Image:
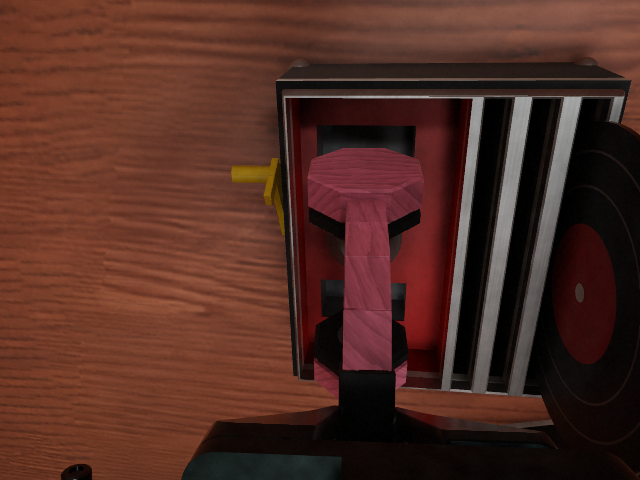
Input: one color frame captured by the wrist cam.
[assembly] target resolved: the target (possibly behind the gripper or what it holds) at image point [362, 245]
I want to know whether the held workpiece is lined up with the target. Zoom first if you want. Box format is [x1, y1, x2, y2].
[220, 110, 580, 470]
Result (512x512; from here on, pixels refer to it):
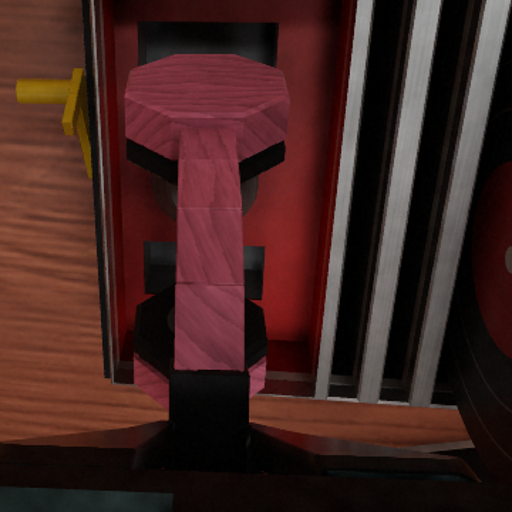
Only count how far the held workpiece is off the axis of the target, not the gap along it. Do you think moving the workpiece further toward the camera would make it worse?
No
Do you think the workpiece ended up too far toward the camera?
No
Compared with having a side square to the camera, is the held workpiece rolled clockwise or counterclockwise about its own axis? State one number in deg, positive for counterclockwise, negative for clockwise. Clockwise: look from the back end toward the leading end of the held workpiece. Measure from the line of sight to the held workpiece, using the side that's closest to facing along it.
-2
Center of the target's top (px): (203, 192)
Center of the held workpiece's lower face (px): (201, 204)
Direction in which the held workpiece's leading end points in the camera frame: [0.06, -0.51, 0.86]
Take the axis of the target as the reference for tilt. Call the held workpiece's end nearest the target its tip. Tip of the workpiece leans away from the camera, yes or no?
No
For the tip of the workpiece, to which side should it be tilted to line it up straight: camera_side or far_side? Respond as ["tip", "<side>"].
["tip", "far_side"]
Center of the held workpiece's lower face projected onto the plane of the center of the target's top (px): (202, 196)
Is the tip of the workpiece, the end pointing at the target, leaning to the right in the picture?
No
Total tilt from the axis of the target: 5°
